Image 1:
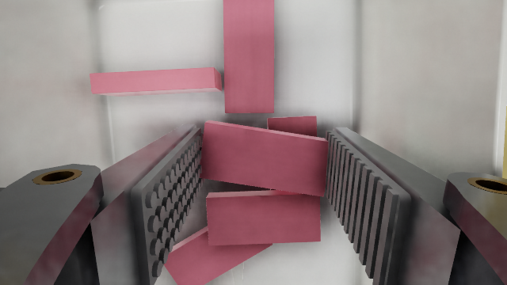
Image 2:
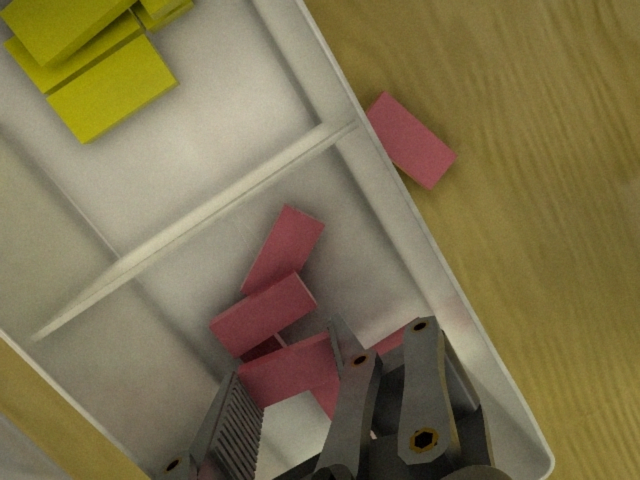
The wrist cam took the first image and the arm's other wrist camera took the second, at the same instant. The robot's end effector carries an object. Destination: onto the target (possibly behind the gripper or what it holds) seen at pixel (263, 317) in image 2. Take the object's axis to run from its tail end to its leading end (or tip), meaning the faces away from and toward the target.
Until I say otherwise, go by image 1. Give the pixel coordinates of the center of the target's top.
(263, 220)
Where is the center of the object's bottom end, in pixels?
(265, 155)
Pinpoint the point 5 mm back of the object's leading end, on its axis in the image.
(265, 158)
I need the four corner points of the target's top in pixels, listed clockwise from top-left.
(205, 197), (320, 192), (321, 242), (208, 246)
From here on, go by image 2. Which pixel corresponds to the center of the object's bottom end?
(293, 365)
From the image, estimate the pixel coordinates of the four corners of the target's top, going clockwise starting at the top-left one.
(207, 327), (294, 272), (318, 307), (234, 360)
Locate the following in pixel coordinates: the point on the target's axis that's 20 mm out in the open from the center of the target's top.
(263, 339)
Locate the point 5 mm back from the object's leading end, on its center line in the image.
(294, 371)
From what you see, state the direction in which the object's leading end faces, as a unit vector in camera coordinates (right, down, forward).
[-0.09, -0.19, 0.98]
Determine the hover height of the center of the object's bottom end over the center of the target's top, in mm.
3.8
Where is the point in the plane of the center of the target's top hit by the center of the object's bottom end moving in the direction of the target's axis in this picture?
(293, 360)
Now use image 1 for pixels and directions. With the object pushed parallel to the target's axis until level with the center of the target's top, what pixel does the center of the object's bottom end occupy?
(264, 154)
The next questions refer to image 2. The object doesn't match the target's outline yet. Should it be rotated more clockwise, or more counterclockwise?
It should be rotated more counterclockwise.
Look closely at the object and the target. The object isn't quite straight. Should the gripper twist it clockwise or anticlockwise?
anticlockwise
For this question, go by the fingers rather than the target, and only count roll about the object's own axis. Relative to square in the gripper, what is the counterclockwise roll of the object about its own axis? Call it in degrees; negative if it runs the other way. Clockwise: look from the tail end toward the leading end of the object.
-8
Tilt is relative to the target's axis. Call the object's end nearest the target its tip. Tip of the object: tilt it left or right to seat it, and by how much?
Left by 2°
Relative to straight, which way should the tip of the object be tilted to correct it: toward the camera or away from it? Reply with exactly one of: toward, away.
toward
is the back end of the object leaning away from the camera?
no
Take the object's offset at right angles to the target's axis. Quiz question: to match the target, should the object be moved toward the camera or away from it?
Toward it
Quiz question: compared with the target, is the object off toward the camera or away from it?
Away from it
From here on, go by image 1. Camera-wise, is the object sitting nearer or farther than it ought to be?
nearer
